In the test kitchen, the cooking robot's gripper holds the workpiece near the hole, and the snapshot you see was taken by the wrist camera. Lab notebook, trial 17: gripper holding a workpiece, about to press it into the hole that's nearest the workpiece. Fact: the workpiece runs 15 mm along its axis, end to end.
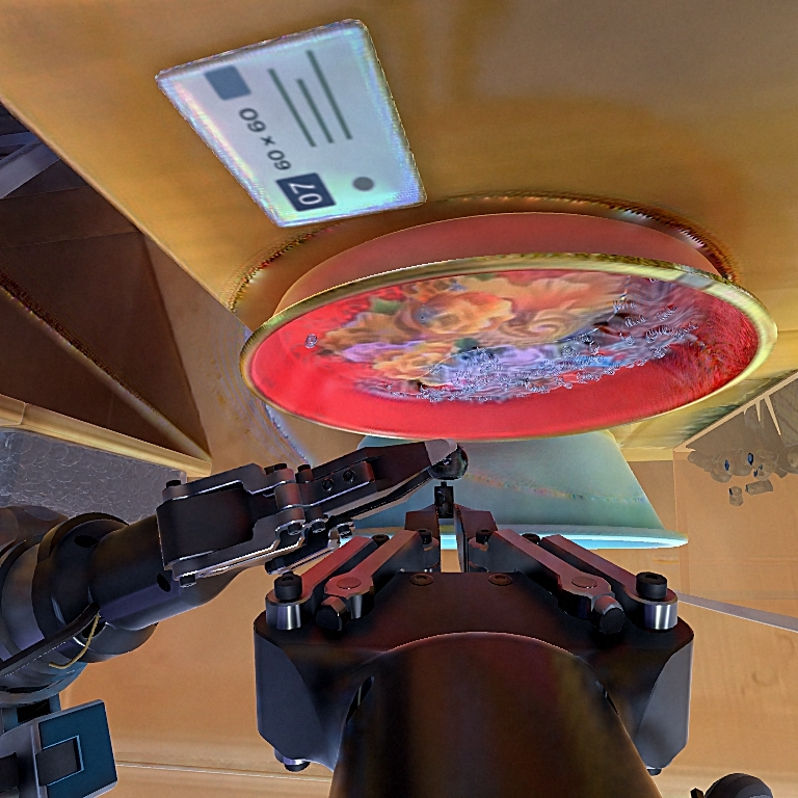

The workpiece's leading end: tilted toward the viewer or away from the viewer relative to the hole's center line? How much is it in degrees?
Toward, 5°

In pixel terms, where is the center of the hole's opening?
(447, 478)

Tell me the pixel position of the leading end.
(443, 481)

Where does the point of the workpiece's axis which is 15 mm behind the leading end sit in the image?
(444, 517)

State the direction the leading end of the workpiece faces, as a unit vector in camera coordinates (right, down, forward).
[-0.01, -0.98, 0.20]

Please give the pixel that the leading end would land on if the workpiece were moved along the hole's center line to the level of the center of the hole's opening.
(443, 479)

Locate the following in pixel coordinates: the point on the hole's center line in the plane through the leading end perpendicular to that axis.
(447, 480)

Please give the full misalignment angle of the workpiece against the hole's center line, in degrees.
5°
